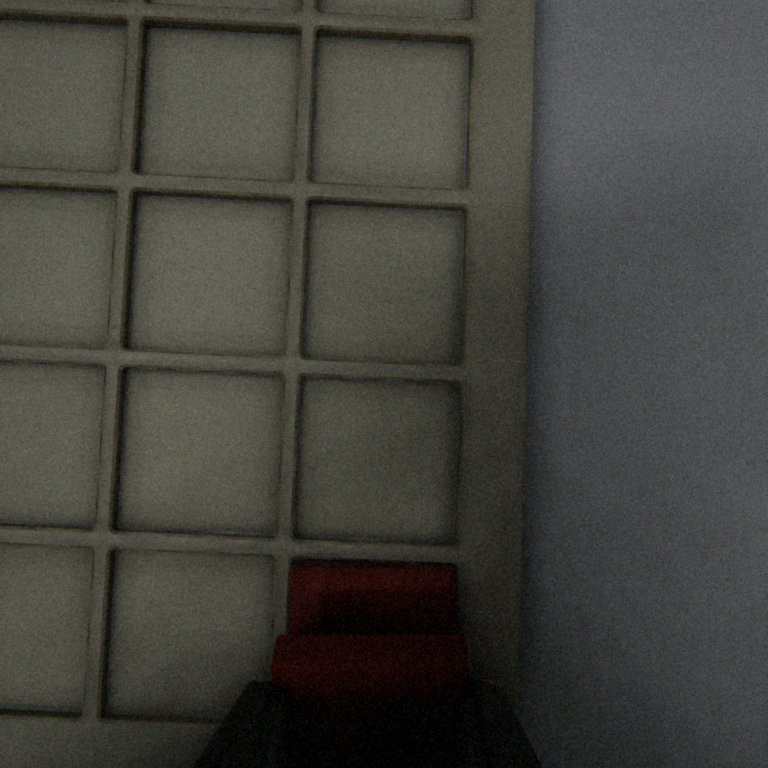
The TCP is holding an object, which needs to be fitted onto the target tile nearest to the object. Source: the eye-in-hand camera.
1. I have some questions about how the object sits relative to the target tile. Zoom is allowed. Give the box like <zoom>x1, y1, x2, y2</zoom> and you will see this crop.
<zoom>230, 458, 540, 768</zoom>
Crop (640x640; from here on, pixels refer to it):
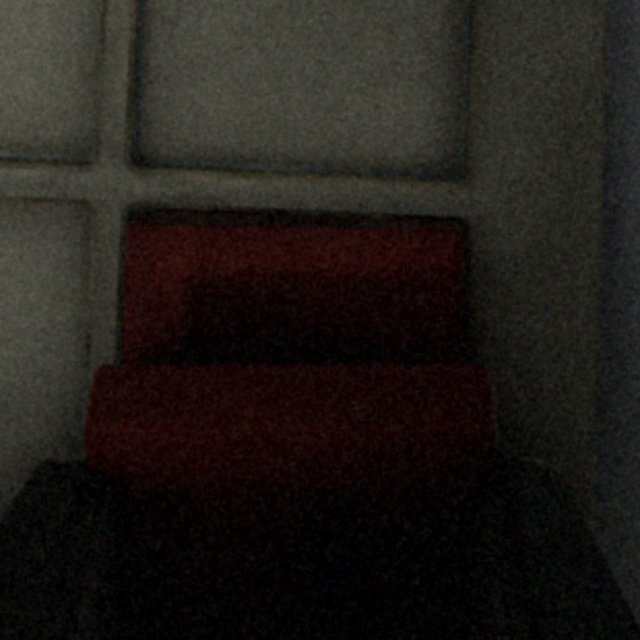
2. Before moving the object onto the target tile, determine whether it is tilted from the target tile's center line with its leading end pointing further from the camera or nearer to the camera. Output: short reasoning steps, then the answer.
If it were straight, the object would be seen about 20° from end-on
It's seen about 52° from end-on
Its tail end leans 52 - 20 = 32° further from the camera, so its leading end points nearer to the camera
So: Nearer
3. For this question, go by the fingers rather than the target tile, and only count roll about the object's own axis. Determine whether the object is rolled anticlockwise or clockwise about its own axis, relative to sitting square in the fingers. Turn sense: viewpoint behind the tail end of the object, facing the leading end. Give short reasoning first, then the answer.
Across its leading end, its midline runs from (109, 495) to (482, 495)
Square in the fingers, that would run from (109, 490) to (481, 499)
So it's rolled about 2° anticlockwise
So: Anticlockwise
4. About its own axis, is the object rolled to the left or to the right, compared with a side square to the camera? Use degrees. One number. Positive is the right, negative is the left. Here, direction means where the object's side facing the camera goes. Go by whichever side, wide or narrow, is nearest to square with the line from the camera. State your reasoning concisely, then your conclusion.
Across its leading end, its midline runs from (109, 495) to (482, 495)
Square to the camera, that would run from (109, 490) to (481, 499)
So it's rolled about 2° to the left
So: -2
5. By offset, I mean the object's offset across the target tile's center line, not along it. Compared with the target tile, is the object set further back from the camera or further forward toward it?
Further back
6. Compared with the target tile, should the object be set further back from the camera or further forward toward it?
Further forward
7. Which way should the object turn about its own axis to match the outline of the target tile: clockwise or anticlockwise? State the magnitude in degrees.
2° clockwise
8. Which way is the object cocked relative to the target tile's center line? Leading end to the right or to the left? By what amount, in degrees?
1° right
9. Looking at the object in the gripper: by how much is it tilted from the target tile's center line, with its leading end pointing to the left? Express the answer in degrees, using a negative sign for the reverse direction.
-1
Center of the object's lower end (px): (295, 495)
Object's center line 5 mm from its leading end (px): (293, 562)
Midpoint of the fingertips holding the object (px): (295, 518)
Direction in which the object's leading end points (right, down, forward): [0.01, -0.48, 0.88]
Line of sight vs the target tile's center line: 16°
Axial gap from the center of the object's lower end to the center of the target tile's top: 9.1 mm
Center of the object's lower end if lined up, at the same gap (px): (291, 440)
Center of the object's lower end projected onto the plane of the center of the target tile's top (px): (295, 449)
